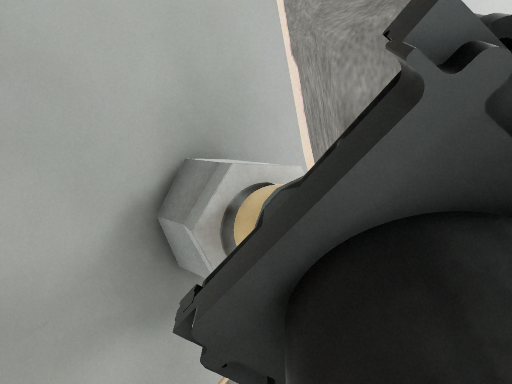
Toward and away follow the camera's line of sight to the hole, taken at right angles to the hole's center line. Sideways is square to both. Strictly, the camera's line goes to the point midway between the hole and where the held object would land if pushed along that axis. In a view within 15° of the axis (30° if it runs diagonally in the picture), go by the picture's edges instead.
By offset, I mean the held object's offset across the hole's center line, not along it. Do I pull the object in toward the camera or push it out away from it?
Pull it in toward the camera, 2 mm.

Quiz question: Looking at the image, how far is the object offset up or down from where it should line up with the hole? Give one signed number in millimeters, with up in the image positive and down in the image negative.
+3 mm

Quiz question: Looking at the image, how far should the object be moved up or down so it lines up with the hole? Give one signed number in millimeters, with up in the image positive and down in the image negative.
-3 mm
